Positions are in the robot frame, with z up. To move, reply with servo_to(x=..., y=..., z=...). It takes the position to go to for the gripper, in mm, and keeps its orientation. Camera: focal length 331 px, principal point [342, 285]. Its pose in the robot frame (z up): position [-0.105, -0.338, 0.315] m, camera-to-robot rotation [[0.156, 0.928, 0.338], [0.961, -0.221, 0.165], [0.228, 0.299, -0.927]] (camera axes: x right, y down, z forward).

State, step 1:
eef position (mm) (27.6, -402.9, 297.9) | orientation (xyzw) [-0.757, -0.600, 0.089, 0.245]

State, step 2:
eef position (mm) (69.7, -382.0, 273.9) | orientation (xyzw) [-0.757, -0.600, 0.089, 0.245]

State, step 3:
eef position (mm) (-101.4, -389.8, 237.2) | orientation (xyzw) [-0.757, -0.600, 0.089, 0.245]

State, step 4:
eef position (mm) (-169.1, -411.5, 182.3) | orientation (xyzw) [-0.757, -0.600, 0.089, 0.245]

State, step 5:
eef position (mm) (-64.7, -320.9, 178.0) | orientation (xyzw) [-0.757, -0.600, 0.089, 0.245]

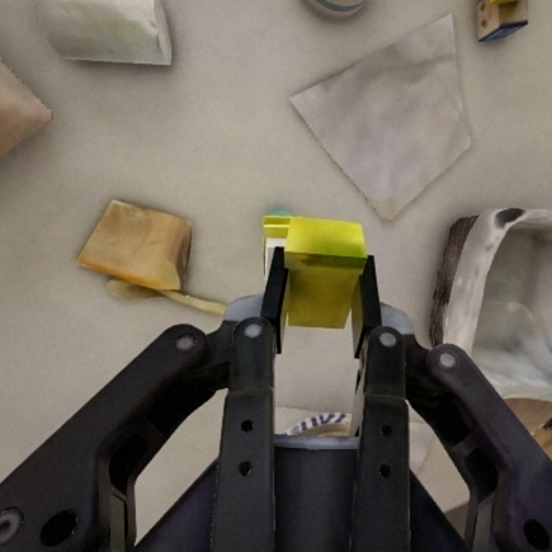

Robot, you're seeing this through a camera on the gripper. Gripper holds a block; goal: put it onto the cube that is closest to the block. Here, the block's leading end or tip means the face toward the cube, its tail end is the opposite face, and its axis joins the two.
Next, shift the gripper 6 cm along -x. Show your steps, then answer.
Now at (-64.7, -320.9, 178.0)
Move by (-60.0, 0.0, 0.0)
x: -64.7 - 60.0 = -124.7
y: -320.9 + 0.0 = -320.9
z: 178.0 + 0.0 = 178.0
Answer: servo_to(x=-124.7, y=-320.9, z=178.0)

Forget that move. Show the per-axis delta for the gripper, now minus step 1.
(-92.3, 82.0, -119.9)

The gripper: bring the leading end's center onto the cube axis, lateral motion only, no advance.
servo_to(x=-63.9, y=-332.1, z=178.0)
